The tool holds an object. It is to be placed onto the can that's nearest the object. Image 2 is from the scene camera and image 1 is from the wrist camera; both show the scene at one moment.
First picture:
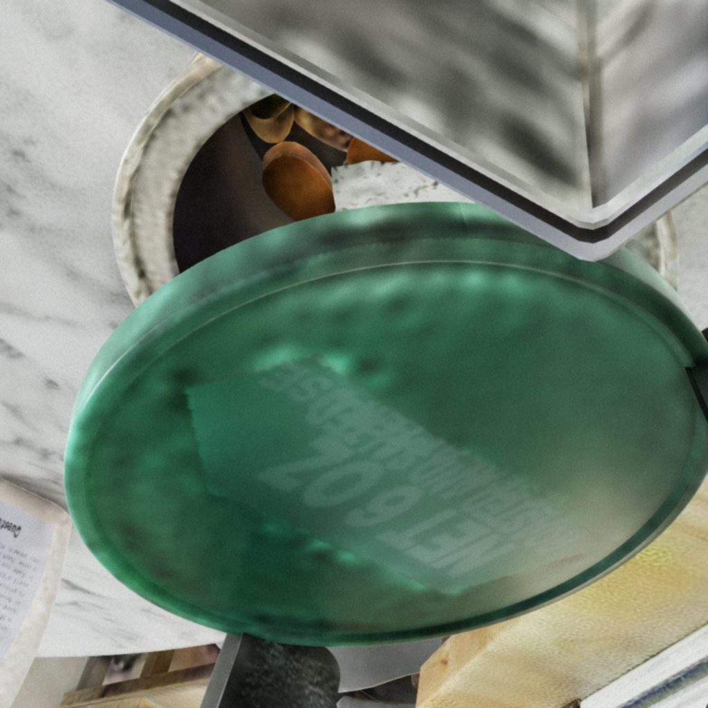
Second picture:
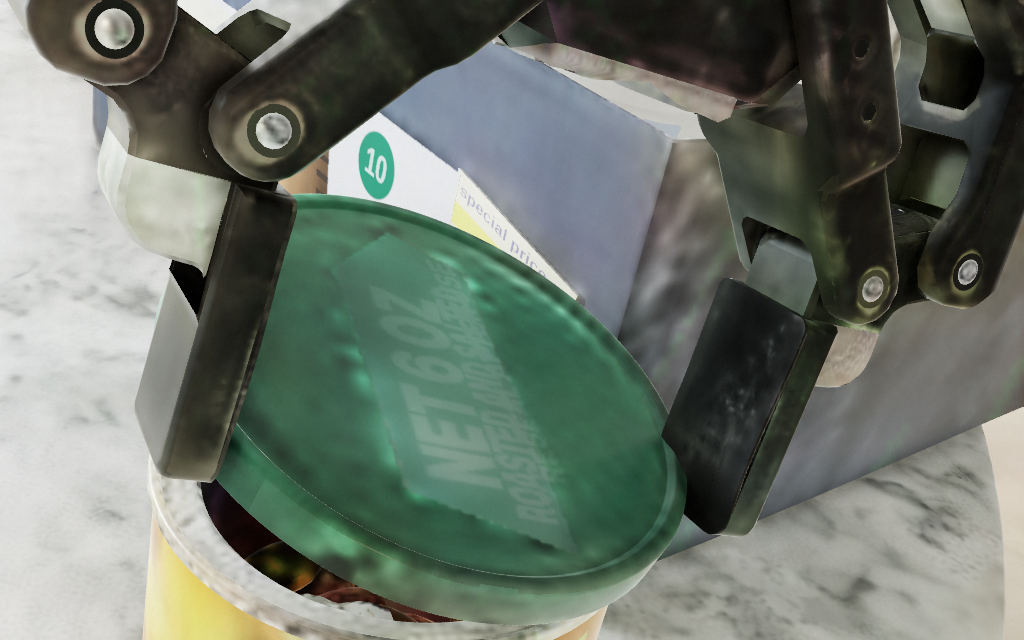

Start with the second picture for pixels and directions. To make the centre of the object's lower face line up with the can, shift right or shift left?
Left

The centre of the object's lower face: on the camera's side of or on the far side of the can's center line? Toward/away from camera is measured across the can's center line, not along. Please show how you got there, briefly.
The second picture: leading end at (428, 398), can at (401, 469)
The first picture: leading end at (394, 460), can at (379, 295)
Let g be the gap along the axis, d the offset away from the second picture's camera, and s the offset to the right in the second picture
s ≈ 2.0 mm
In the second picture it looks 11.9 mm out along the axis: 0.8 g + 0.6 d = 11.9
In the first picture it looks 22.4 mm out along the axis: 0.69 g - 0.64 d - 0.35 s = 22.4
Solving: g = 23.2 mm, d = -11.1 mm
So: Camera's side

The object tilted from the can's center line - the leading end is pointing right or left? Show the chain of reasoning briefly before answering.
Leading end at (428, 398)
10 mm back along its center line: (455, 352)
If it were straight, that would be at (440, 345)
The difference has a component of 16.8 px right
At about 6.45 px/mm, that's 16.8 / 6.45 = 2.6 mm
Its tail end leans asin(2.6 / 10) = 15° that way, so its leading end points left
So: Left

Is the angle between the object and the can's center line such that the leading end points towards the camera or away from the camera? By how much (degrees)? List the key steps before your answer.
Leading end at (428, 398)
10 mm back along its center line: (455, 352)
If it were straight, that would be at (440, 345)
The difference has a component of 2.2 px towards the camera
At about 3.29 px/mm, that's 2.2 / 3.29 = 0.7 mm
Its tail end leans asin(0.7 / 10) = 4° that way, so its leading end points away from the camera
So: 4° away
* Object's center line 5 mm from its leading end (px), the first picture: (399, 489)
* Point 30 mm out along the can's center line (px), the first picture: (344, 452)
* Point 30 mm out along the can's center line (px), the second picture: (431, 324)
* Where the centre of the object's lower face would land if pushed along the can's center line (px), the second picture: (404, 511)
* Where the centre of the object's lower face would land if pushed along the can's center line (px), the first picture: (414, 344)

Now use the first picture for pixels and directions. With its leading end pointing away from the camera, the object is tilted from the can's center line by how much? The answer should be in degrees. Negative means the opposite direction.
3

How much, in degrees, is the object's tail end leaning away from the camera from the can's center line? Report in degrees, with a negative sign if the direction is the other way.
-3
